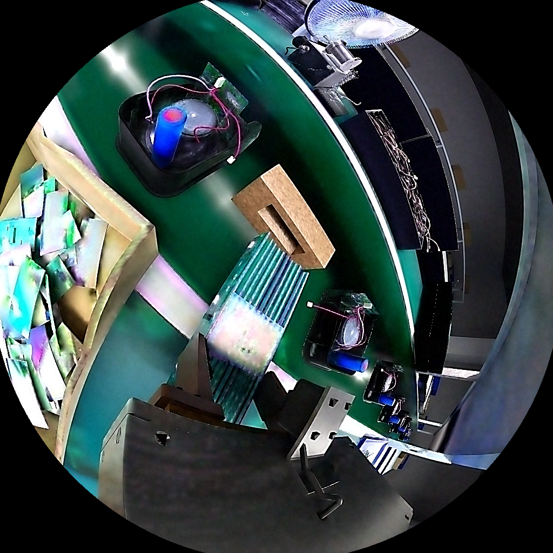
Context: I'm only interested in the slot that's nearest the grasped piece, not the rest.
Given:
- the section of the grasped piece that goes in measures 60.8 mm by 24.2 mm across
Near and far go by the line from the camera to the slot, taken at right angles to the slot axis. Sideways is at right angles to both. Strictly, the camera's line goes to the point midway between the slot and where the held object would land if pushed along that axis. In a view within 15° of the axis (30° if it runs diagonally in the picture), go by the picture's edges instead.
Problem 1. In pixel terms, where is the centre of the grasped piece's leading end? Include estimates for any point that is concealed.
[282, 255]
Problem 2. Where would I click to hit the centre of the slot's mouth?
[281, 231]
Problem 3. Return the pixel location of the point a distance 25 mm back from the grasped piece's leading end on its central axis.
[272, 275]
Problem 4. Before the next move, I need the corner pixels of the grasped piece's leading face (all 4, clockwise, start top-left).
[254, 237], [270, 230], [309, 273], [292, 275]
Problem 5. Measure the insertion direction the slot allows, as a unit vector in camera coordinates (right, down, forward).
[0.55, -0.71, 0.44]
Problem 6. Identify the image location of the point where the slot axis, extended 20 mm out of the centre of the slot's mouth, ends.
[270, 244]
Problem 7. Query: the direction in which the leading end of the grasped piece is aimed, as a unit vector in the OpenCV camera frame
[0.41, -0.79, 0.45]
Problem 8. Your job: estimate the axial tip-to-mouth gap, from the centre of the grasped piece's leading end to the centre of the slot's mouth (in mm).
22
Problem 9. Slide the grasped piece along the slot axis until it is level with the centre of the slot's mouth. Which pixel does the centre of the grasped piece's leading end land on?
[294, 241]
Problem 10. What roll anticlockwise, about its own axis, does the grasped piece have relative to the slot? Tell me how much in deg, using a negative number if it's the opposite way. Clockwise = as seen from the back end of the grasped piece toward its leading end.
0.5
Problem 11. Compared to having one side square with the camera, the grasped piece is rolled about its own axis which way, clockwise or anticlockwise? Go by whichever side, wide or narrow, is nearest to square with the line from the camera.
Clockwise
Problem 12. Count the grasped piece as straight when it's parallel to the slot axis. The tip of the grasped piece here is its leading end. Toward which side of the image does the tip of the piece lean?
Left
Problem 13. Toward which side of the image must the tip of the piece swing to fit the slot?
Right
